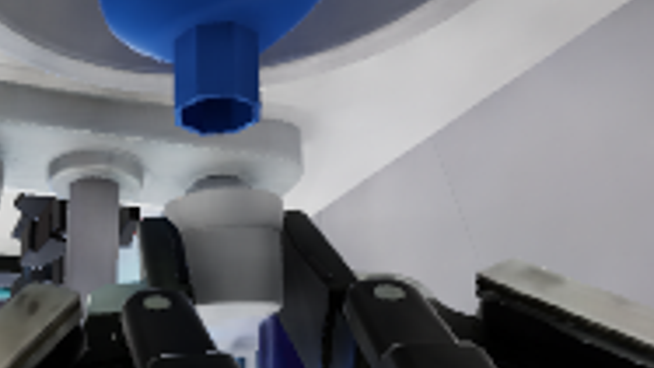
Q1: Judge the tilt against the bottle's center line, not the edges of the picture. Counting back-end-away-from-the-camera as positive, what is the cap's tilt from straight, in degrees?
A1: 5 degrees
